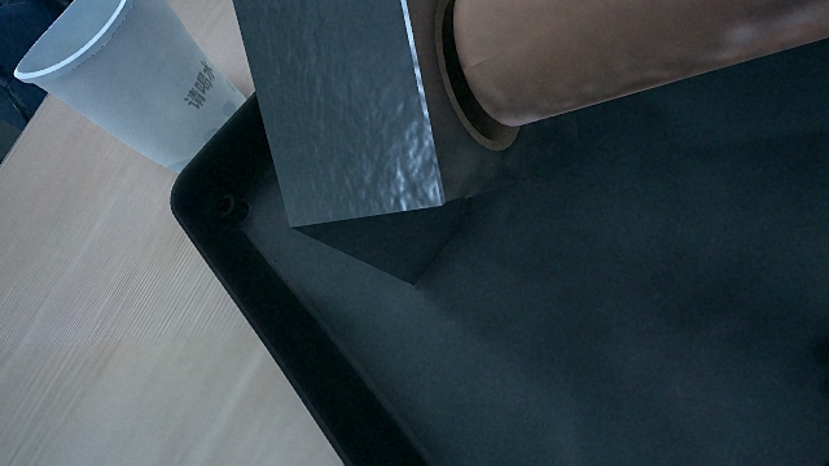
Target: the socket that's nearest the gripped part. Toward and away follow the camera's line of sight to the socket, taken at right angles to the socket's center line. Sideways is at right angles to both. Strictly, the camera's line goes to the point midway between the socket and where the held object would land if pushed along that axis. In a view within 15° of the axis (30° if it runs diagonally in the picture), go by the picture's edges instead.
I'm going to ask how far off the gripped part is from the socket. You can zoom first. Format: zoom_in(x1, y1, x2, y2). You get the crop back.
zoom_in(380, 0, 690, 310)
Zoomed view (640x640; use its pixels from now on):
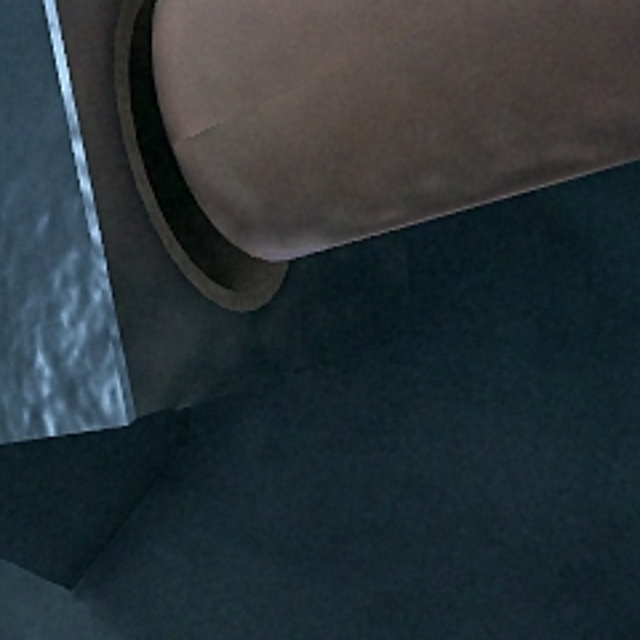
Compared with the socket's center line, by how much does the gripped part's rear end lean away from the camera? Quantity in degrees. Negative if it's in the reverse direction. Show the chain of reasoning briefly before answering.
Leading end at (242, 111)
20 mm back along its center line: (469, 7)
If it were straight, that would be at (475, 12)
The difference has a component of 3.7 px towards the camera
At about 2.9 px/mm, that's 3.7 / 2.9 = 1.3 mm
Its rear end leans asin(1.3 / 20) = 4° that way, so its leading end points away from the camera
=> -4
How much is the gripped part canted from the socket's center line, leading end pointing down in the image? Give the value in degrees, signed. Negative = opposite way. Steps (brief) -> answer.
Leading end at (242, 111)
20 mm back along its center line: (469, 7)
If it were straight, that would be at (475, 12)
The difference has a component of 6.6 px up in the image
At about 14.35 px/mm, that's 6.6 / 14.35 = 0.5 mm
Its rear end leans asin(0.5 / 20) = 1° that way, so its leading end points down in the image
=> 1
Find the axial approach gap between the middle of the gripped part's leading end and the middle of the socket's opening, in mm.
3.5
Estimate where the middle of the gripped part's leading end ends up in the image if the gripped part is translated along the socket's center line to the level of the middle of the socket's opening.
(209, 125)
